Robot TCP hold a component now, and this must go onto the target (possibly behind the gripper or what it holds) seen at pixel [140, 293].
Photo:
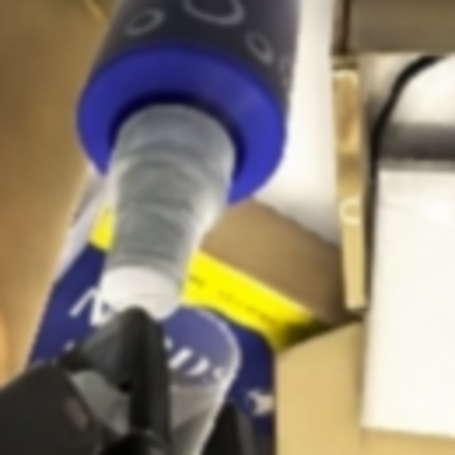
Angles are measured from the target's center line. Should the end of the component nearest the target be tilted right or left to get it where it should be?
left

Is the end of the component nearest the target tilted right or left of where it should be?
right

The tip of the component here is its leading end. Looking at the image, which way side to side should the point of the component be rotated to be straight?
Left

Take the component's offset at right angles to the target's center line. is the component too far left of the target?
no

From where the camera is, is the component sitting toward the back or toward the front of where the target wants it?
front

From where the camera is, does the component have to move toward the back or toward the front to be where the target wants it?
back
